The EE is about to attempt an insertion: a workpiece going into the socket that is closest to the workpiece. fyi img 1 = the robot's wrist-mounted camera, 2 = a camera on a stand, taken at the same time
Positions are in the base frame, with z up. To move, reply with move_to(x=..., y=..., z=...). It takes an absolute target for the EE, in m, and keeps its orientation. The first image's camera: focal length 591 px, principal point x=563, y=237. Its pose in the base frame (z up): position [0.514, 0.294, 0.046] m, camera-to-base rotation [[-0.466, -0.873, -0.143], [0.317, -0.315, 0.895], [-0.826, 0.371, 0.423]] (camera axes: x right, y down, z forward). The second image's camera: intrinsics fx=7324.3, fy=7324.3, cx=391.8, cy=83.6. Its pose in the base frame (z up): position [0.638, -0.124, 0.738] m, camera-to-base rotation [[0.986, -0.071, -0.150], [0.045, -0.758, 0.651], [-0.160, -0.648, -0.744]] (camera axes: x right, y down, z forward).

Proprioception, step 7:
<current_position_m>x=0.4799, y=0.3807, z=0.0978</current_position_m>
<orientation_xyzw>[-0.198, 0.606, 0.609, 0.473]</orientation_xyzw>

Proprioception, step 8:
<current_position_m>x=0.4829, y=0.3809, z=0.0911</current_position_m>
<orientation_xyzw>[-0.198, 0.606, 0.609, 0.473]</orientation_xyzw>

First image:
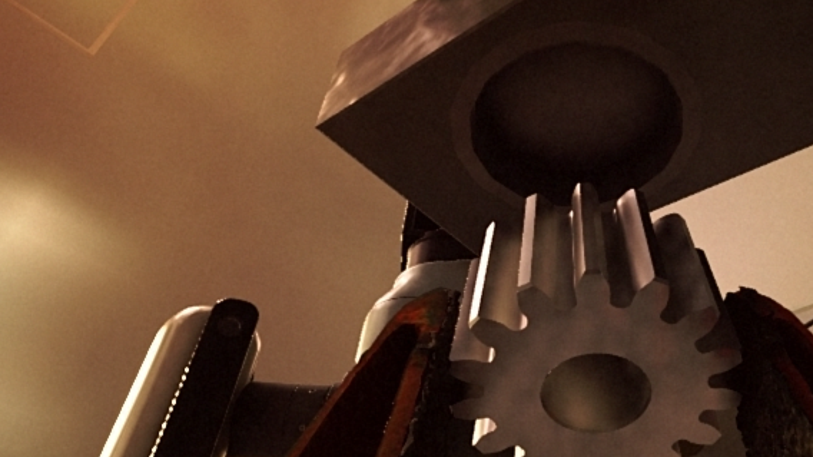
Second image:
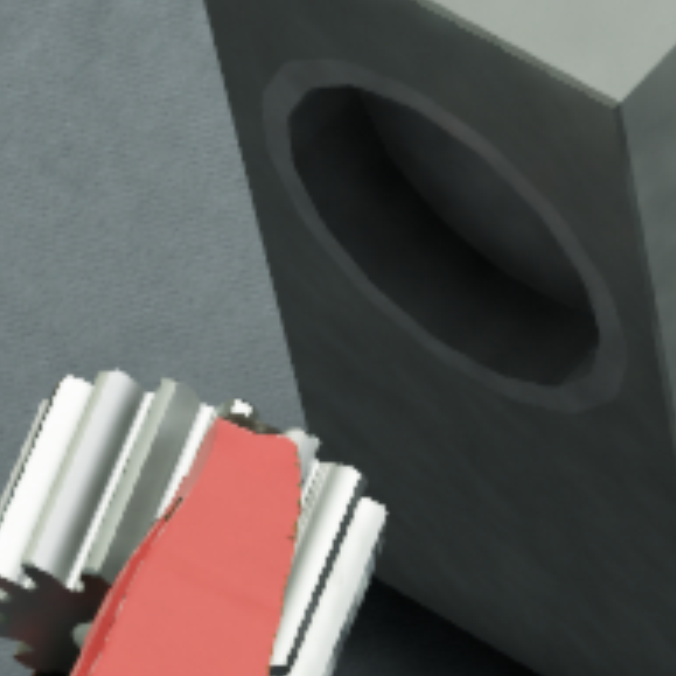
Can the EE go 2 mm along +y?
move_to(x=0.4829, y=0.3829, z=0.0911)
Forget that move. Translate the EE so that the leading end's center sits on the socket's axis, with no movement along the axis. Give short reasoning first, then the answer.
Now at x=0.4829, y=0.3809, z=0.0911
Move by x=0.0006, y=-0.0005, z=0.0000
x: 0.4829 + 0.0006 = 0.4835
y: 0.3809 - 0.0005 = 0.3804
z: 0.0911 + 0.0000 = 0.0911
Answer: move_to(x=0.4835, y=0.3804, z=0.0911)
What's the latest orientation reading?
[-0.198, 0.606, 0.609, 0.473]
